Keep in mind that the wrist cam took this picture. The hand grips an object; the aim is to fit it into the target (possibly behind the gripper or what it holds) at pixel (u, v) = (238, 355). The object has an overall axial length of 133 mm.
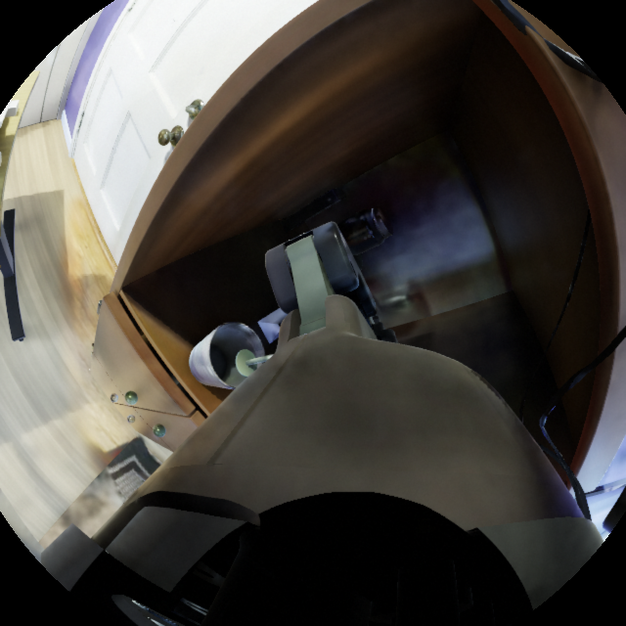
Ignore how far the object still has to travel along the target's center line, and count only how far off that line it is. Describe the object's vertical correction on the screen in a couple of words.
Move it up
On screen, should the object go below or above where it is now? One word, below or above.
above
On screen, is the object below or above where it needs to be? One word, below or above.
below
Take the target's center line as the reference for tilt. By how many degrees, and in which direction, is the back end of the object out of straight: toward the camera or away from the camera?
6°, away from the camera
